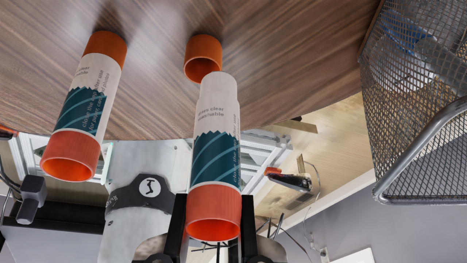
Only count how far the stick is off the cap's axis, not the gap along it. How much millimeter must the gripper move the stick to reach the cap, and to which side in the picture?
11.2 mm to the left
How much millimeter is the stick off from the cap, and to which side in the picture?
11.2 mm to the right
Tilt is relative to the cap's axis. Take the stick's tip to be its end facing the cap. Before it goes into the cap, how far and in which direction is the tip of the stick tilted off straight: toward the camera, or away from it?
4° away from the camera
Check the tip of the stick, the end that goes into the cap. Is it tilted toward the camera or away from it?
Away from it
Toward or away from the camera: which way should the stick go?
Away from the camera
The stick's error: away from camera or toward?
Toward the camera.
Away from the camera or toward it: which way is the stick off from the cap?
toward
